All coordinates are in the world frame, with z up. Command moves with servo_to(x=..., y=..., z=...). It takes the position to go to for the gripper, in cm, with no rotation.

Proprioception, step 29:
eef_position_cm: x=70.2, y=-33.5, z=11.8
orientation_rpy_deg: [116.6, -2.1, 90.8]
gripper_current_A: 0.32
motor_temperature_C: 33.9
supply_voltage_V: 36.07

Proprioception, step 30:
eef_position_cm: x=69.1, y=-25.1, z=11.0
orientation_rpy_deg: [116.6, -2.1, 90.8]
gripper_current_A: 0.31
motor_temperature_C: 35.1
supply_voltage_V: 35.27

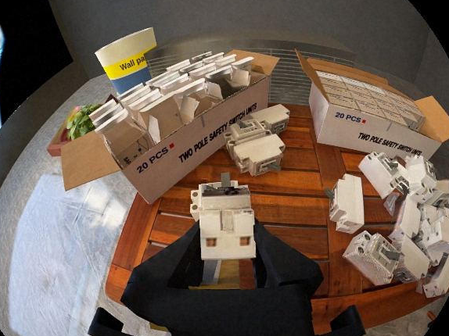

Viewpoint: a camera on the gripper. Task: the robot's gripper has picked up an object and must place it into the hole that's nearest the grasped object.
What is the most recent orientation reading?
[116.6, -2.1, 90.8]
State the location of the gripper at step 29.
x=70.2, y=-33.5, z=11.8
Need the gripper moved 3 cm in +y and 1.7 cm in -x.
servo_to(x=67.4, y=-22.1, z=11.0)
